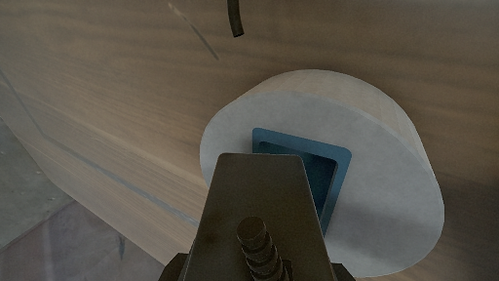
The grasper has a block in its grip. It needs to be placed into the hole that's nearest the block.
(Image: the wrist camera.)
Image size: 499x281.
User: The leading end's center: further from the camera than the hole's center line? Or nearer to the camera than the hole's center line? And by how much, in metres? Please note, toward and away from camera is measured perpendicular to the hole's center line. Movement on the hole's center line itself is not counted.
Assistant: Nearer, 0.0005 m
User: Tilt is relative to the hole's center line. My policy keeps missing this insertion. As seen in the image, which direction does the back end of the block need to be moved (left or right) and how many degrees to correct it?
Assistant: Left, 24.2 degrees
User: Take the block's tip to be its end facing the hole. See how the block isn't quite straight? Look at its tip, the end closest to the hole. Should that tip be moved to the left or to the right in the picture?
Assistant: Right
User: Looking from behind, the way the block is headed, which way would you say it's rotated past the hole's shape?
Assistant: Clockwise.
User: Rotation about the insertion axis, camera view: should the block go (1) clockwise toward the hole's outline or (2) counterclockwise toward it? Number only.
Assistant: 2
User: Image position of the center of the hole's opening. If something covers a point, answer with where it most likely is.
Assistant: [288, 201]
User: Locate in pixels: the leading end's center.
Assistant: [257, 202]
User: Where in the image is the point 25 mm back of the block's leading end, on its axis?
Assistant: [256, 267]
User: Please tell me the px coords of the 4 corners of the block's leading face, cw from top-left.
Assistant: [219, 149], [301, 152], [284, 239], [228, 236]
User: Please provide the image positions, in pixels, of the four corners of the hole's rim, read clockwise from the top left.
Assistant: [258, 139], [340, 161], [312, 251], [257, 226]
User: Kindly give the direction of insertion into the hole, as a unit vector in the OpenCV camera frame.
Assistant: [0.46, -0.49, 0.74]
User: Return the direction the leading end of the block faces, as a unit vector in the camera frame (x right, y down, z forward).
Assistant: [0.05, -0.57, 0.82]
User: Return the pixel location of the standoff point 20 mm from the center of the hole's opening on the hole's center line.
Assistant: [272, 240]
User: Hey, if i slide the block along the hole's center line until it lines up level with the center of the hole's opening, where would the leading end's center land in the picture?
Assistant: [266, 188]
